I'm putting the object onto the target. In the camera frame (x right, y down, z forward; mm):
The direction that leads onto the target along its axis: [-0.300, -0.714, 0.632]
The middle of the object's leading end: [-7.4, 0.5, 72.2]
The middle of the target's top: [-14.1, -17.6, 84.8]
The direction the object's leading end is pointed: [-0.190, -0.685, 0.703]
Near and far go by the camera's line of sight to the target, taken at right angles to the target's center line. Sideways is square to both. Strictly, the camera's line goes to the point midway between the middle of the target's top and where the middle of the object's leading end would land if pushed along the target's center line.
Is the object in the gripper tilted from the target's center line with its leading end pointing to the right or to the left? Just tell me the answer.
Right
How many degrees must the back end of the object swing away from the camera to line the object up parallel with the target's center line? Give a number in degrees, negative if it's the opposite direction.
5
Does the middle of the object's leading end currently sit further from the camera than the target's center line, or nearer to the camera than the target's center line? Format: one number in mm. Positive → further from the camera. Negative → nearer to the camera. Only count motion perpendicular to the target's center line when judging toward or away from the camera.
2.5
